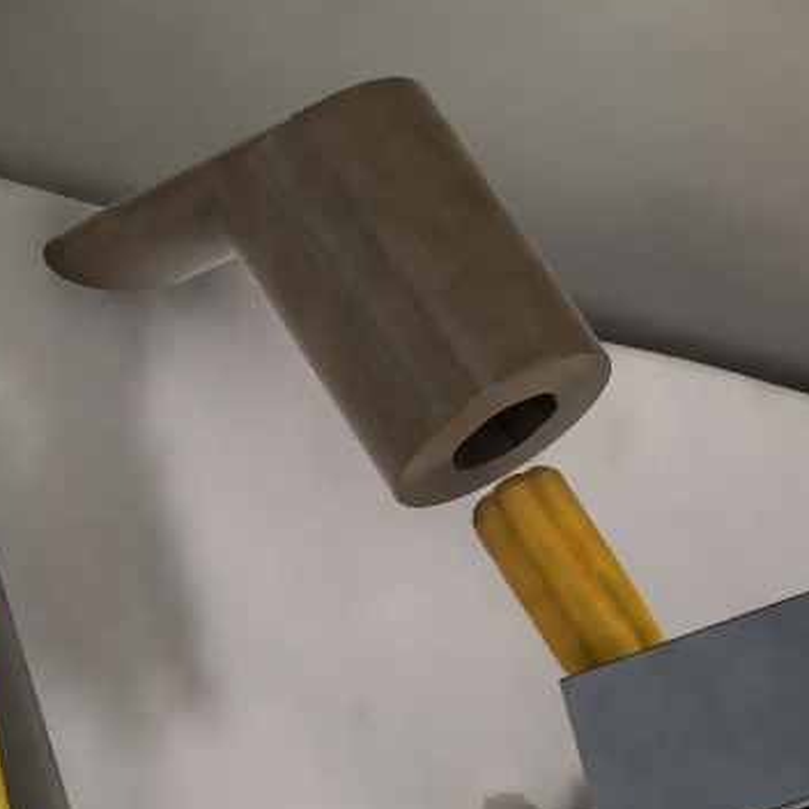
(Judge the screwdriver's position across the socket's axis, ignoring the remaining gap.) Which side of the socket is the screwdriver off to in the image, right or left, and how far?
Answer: Left, 3.4 mm
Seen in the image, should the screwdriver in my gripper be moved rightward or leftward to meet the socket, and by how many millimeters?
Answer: Rightward, 3.4 mm
